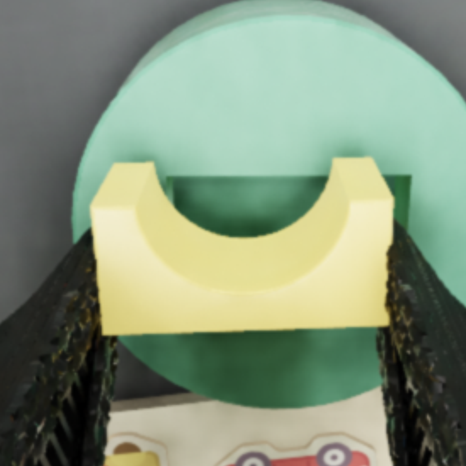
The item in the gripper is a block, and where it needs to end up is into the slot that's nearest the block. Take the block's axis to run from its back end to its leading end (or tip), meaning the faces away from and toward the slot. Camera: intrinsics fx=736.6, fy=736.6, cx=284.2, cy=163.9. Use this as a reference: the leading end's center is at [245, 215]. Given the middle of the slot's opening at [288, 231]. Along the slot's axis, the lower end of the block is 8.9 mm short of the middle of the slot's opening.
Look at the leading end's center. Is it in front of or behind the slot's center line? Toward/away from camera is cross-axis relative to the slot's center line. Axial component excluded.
In front

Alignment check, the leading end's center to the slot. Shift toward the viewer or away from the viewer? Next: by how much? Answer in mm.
Away, 9.1 mm

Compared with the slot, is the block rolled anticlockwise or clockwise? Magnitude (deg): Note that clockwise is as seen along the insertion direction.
Anticlockwise, 1.5°

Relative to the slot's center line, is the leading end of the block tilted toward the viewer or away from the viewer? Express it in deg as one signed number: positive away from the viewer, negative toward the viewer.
1.1

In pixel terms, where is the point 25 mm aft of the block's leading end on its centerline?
[245, 262]

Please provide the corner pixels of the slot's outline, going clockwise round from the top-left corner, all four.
[165, 176], [411, 175], [403, 282], [169, 286]

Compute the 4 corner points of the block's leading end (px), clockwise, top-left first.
[114, 161], [370, 155], [367, 266], [124, 273]

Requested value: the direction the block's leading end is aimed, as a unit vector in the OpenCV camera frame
[-0.05, -0.30, 0.95]

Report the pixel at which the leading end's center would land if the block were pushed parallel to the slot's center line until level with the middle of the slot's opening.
[244, 201]

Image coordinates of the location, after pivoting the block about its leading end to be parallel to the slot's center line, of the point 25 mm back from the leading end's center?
[246, 264]
